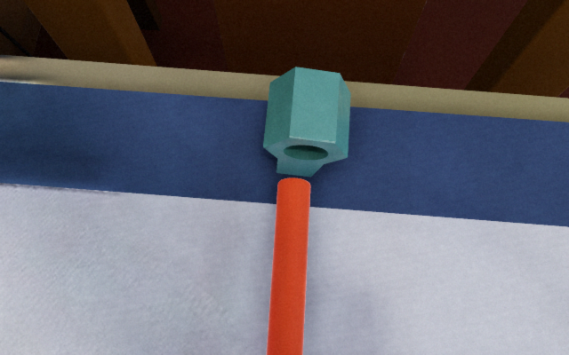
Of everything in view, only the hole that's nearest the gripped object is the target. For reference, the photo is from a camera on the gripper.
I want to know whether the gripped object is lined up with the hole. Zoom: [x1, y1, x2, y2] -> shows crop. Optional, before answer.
[210, 110, 410, 310]
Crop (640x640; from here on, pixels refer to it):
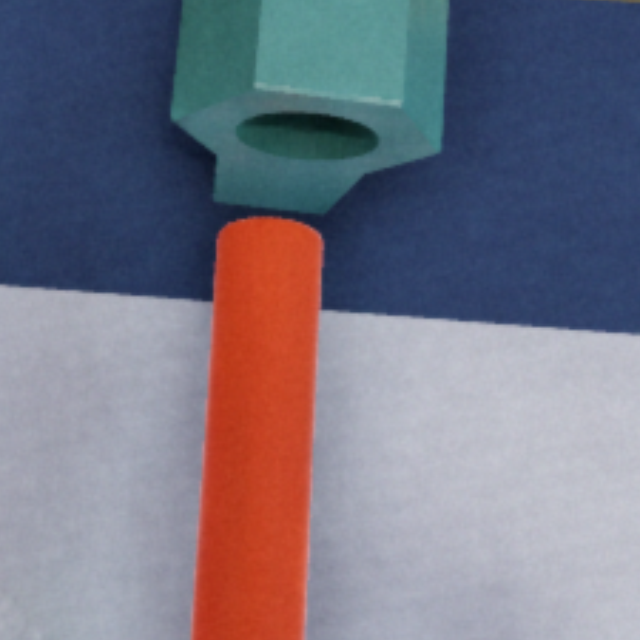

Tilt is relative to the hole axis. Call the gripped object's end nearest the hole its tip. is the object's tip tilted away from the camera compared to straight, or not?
yes

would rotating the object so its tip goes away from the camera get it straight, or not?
no

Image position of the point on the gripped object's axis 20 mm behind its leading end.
[261, 398]

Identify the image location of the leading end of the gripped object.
[270, 233]

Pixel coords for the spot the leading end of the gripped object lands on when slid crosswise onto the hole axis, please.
[300, 224]

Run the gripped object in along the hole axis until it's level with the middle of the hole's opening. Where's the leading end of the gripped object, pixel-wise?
[277, 149]

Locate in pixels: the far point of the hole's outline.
[304, 159]

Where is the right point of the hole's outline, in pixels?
[379, 143]

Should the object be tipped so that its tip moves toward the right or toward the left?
Its tip should move toward the right.

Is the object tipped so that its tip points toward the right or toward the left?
Its tip points toward the left.

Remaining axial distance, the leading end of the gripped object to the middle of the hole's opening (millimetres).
11 mm

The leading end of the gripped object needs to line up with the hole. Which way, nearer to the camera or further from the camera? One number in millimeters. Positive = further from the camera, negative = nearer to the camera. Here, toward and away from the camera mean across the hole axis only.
-5

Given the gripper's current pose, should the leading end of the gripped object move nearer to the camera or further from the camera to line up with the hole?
Nearer

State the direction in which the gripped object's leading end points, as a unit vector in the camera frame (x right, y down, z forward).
[0.06, -0.94, 0.34]

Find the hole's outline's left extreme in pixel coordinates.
[234, 131]

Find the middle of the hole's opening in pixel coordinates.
[306, 137]
